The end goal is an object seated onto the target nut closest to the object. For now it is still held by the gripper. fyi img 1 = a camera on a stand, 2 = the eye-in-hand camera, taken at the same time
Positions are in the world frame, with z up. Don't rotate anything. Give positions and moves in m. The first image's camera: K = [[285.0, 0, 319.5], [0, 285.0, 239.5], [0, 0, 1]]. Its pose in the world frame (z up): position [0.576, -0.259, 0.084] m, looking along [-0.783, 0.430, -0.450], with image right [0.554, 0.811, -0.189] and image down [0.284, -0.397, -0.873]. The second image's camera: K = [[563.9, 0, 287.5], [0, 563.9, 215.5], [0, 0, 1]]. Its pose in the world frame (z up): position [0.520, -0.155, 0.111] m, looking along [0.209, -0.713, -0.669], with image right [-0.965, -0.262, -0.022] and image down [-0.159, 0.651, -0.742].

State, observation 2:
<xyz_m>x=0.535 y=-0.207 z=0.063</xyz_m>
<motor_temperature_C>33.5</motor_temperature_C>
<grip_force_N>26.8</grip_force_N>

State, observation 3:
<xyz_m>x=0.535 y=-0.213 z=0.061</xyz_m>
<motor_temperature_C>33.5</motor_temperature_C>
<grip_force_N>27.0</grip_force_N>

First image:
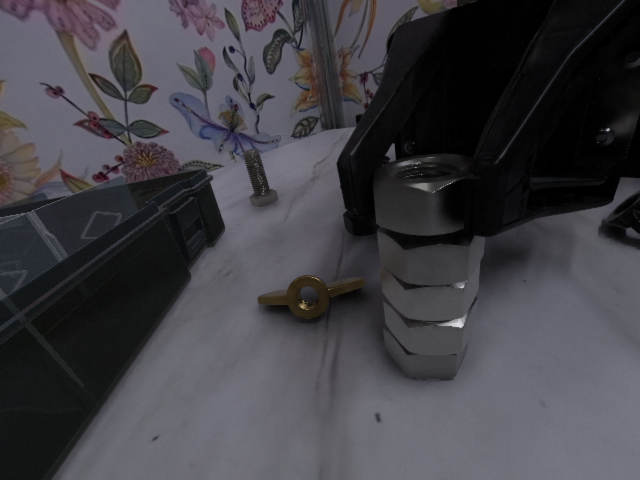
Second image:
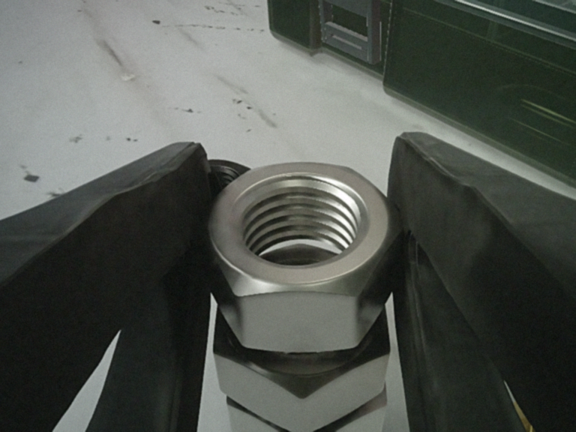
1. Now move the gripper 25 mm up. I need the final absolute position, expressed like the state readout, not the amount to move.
x=0.535 y=-0.213 z=0.086
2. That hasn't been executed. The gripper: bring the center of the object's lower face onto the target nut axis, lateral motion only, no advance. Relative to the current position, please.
x=0.000 y=0.002 z=0.000
